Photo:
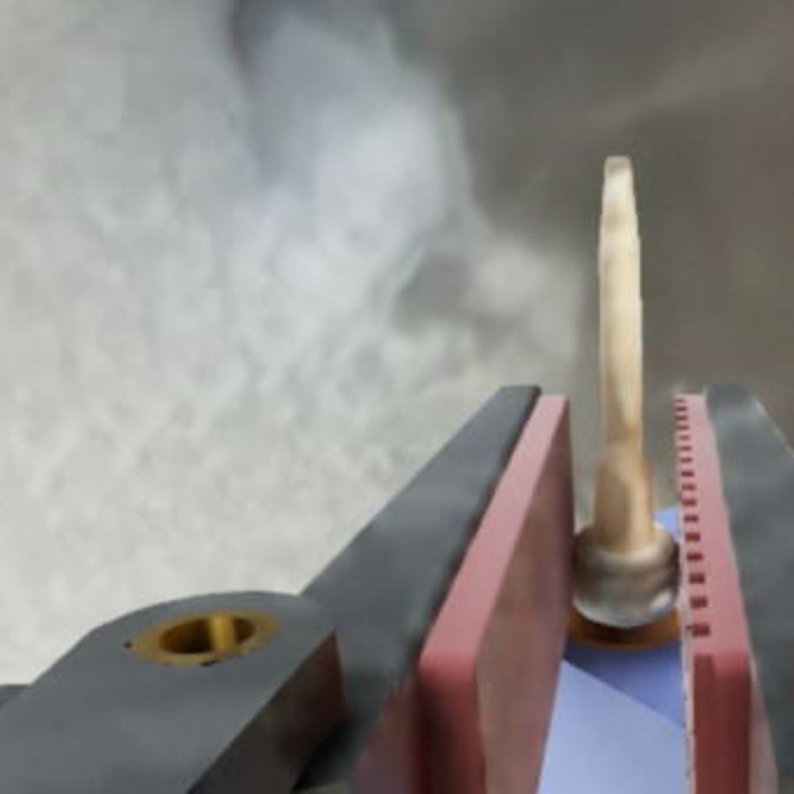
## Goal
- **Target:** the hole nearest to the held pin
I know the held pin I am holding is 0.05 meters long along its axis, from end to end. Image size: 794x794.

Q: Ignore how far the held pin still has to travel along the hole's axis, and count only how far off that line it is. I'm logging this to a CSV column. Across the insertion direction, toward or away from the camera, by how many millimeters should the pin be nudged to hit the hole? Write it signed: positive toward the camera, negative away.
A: -4.9
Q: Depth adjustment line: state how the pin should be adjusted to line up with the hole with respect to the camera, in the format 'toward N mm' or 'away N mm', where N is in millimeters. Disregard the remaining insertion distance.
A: away 4.9 mm
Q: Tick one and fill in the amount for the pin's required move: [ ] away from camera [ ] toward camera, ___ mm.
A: Away from camera, 4.9 mm
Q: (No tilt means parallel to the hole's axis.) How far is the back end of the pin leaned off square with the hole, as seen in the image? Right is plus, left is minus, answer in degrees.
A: -2°
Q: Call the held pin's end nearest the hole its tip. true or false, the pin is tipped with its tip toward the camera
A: false
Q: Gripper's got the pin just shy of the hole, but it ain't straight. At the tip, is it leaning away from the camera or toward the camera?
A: Away
